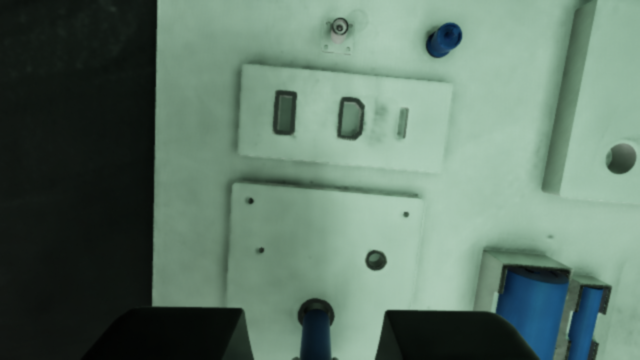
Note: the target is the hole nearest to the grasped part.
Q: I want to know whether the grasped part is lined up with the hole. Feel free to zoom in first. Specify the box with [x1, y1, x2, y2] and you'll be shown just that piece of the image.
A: [260, 260, 360, 360]
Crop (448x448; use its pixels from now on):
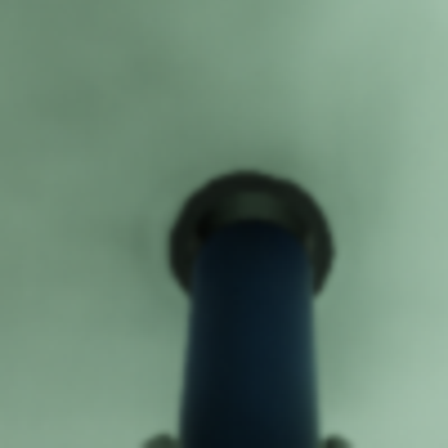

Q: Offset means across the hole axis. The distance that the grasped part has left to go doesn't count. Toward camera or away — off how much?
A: 2.0 mm away from the camera.

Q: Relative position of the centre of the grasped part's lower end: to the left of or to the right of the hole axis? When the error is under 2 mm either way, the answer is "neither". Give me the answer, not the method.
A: neither
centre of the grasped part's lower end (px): [252, 271]
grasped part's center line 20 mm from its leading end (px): [250, 373]
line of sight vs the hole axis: 32°
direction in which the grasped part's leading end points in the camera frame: [0.00, -0.13, 0.99]
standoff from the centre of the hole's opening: 1.7 mm
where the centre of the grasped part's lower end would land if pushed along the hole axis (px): [252, 264]
